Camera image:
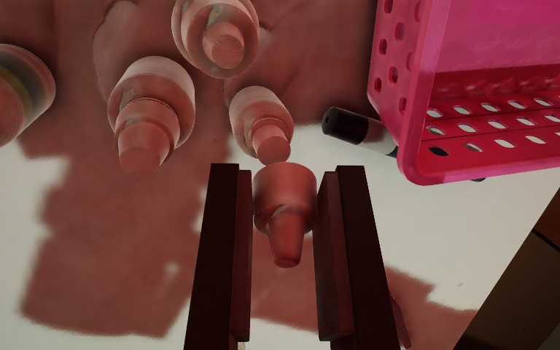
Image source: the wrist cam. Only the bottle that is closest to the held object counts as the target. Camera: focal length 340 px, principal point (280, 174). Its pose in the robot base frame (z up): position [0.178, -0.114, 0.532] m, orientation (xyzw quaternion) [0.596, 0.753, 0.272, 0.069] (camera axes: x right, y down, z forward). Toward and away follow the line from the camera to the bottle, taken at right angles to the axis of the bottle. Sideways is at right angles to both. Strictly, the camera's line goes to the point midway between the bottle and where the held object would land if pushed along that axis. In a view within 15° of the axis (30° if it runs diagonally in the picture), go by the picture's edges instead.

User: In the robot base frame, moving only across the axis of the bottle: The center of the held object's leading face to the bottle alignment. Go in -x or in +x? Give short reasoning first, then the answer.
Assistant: Move right ≈ 1.2 mm, along [-0.62, 0.79, 0.00]
Move away from the camera ≈ 4.9 mm, along [0.79, 0.62, 0.00]
x: 1.2 × -0.62 + 4.9 × 0.79 = 3.1 mm
So: +x

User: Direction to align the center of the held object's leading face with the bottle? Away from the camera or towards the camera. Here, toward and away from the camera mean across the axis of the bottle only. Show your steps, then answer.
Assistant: Leading end at (284, 182), bottle at (274, 152)
Gap along the axis ≈ 28.5 mm
Pushed straight on, it lands at (266, 142)
Its miss has a component of 11.7 px towards the camera
Scale that way ≈ 2.41 px/mm
Offset = 11.7 / 2.41 = 4.9 mm
So: Away

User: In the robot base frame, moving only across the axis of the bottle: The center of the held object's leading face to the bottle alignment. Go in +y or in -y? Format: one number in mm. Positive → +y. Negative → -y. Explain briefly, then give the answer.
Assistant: Move right ≈ 1.2 mm, along [-0.62, 0.79, 0.00]
Move away from the camera ≈ 4.9 mm, along [0.79, 0.62, 0.00]
y: 1.2 × 0.79 + 4.9 × 0.62 = 4.0 mm
So: 4.0

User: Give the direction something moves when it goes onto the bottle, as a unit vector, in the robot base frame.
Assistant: [0.00, 0.00, -1.00]

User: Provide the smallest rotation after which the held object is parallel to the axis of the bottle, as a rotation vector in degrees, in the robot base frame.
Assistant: [-5, -22, 0]

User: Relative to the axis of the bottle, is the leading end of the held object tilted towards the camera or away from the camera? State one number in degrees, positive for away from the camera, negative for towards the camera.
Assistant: -14

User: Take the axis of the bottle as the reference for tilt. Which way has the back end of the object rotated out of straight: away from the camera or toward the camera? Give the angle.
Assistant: Away from the camera, 14°

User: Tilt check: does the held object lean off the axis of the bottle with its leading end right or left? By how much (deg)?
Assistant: Right, 17°

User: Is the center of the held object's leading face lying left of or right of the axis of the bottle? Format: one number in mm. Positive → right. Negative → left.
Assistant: -1.2

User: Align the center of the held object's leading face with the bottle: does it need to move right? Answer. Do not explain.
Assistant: Yes

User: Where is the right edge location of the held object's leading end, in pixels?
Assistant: (315, 176)

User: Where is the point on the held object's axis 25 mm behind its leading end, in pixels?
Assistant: (286, 260)

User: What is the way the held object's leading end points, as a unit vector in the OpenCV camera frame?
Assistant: [-0.02, -0.76, 0.65]

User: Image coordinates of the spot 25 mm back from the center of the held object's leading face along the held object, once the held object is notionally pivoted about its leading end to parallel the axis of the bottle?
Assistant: (309, 237)
